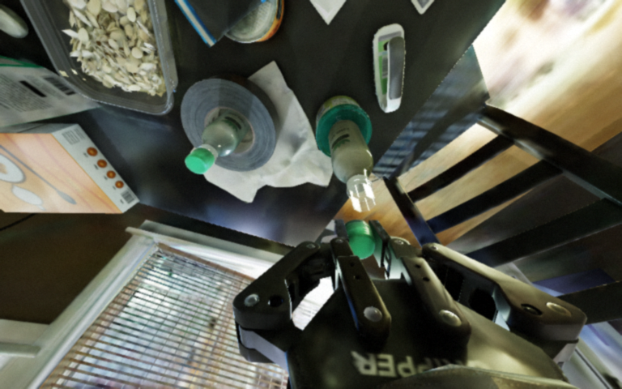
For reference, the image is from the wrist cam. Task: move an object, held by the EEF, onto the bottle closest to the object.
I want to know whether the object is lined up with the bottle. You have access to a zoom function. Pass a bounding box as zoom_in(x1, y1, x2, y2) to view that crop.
zoom_in(320, 170, 420, 270)
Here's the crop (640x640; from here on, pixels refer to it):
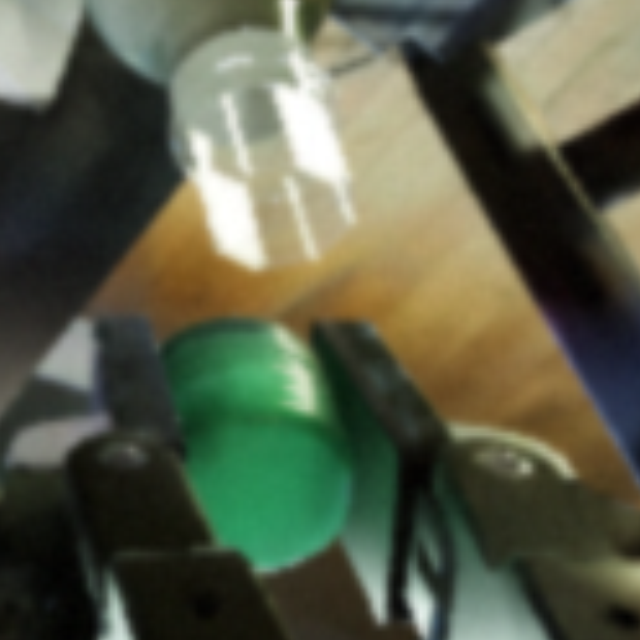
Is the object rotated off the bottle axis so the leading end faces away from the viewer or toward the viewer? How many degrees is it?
Away, 13.9°
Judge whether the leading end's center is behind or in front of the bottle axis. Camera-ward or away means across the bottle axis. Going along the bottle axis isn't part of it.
Behind
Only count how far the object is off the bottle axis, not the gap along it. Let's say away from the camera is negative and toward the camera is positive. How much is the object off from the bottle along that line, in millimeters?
-14.0 mm
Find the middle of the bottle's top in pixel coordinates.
[281, 216]
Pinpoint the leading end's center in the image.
[228, 393]
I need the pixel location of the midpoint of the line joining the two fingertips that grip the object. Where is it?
[224, 381]
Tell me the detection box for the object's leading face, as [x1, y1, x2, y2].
[136, 315, 322, 465]
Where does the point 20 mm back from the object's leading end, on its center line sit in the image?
[254, 493]
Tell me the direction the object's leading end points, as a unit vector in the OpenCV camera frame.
[0.06, -0.43, 0.90]
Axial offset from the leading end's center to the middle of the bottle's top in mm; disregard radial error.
17.1 mm
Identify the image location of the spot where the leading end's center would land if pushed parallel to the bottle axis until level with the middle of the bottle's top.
[209, 302]
